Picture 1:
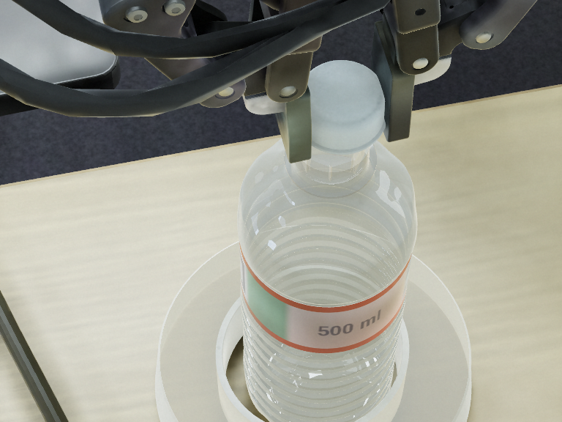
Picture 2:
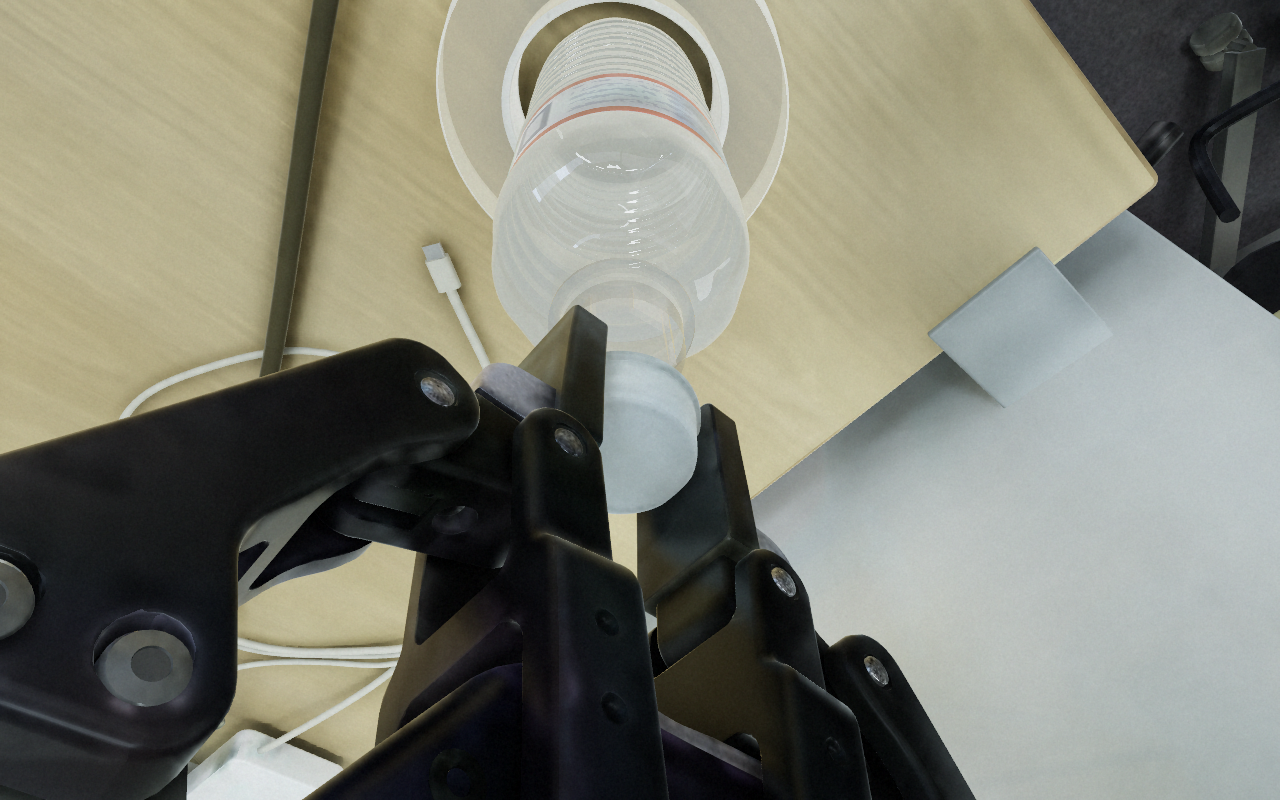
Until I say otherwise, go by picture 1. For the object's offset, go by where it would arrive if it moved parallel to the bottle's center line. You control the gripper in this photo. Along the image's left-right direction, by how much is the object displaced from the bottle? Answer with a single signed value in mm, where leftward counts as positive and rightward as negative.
-2 mm
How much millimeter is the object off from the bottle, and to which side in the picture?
2 mm to the right
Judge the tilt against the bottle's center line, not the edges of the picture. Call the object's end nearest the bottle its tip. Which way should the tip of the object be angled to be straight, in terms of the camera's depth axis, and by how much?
Toward the camera, 2°
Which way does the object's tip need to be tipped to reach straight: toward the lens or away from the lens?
Toward the lens, by 2°.
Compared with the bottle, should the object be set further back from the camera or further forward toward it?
Further back
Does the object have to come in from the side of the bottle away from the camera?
No
